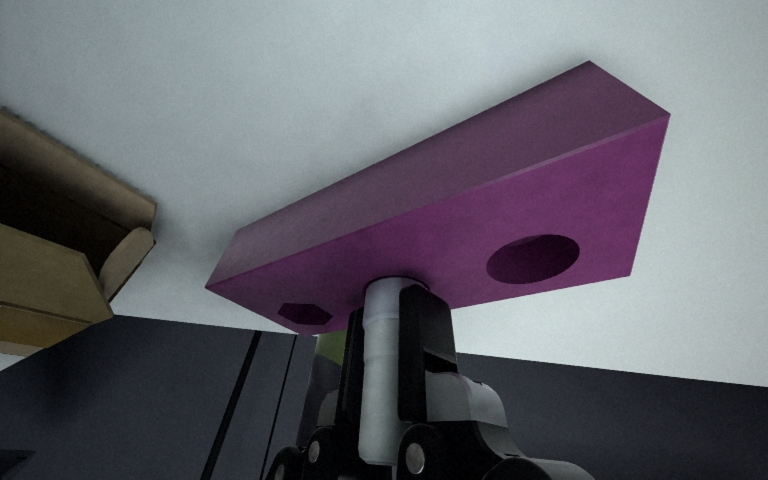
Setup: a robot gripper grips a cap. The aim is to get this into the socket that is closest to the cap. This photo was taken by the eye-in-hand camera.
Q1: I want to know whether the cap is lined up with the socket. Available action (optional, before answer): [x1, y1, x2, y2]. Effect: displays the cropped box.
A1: [230, 170, 540, 480]
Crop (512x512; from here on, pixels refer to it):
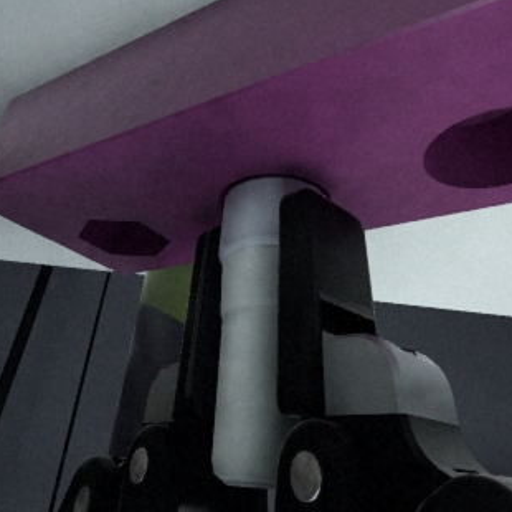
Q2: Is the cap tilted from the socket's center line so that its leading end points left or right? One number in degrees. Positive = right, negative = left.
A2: 1
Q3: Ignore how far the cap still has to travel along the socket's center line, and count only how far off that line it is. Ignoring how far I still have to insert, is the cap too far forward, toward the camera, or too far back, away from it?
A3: It's too far forward.
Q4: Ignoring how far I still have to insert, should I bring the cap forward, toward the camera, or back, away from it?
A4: I should bring it back.
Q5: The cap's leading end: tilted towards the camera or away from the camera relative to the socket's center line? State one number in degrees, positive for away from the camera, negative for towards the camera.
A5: 0
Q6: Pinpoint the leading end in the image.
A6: [276, 204]
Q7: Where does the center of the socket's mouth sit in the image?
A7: [274, 204]
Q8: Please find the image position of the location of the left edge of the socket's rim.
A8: [218, 202]
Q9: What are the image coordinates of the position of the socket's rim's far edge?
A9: [274, 229]
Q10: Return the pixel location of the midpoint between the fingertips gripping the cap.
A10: [276, 225]
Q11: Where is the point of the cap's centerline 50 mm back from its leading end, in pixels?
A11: [268, 474]
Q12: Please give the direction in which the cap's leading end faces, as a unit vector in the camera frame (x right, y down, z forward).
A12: [0.06, -0.76, 0.65]
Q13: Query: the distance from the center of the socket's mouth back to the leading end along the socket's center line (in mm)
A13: 3 mm
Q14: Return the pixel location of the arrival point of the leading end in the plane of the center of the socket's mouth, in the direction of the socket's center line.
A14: [276, 195]
